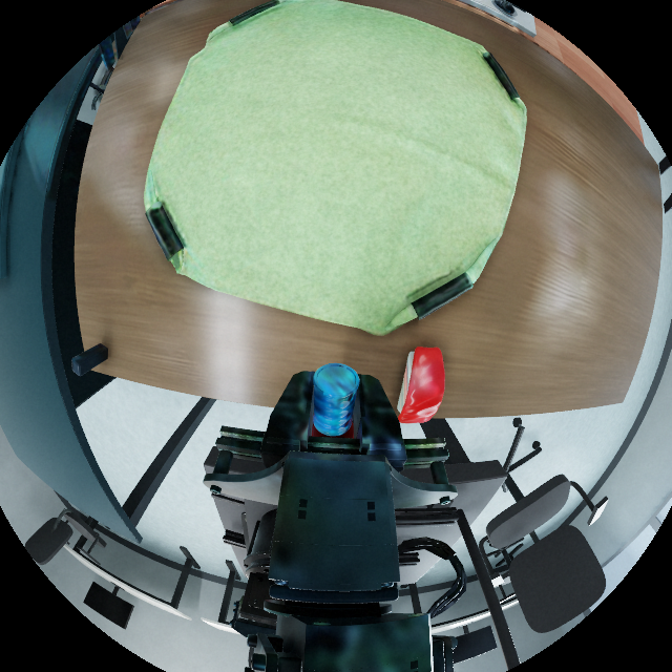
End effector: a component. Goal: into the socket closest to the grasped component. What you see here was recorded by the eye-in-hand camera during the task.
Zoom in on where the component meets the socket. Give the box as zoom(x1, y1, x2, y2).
zoom(280, 330, 420, 470)
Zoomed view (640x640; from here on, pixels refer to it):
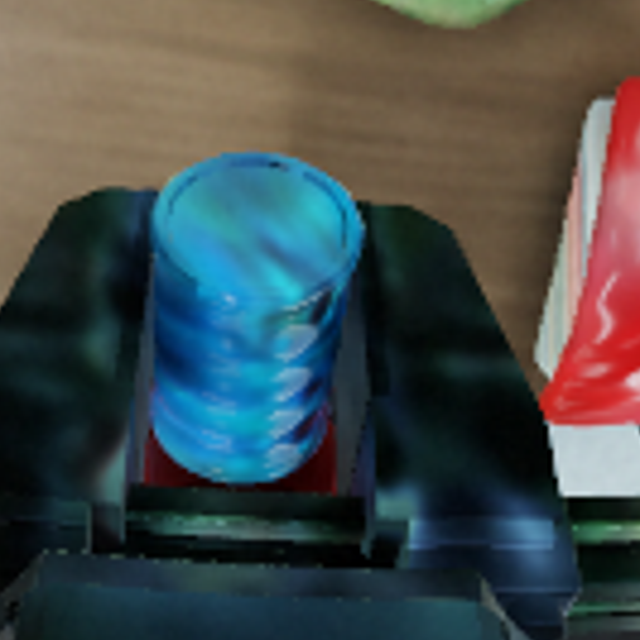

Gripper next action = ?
Shift the component 2 mm right and 7 mm to the near side. Then guide it straight in.
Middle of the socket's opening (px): (249,463)
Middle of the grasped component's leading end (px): (239,412)
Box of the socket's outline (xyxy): [146, 384, 350, 549]
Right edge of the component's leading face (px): (328,421)
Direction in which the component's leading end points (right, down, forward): [-0.06, 0.81, 0.59]
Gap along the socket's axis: 1 mm
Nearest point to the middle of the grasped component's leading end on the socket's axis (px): (249,457)
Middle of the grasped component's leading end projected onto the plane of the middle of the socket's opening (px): (238,418)
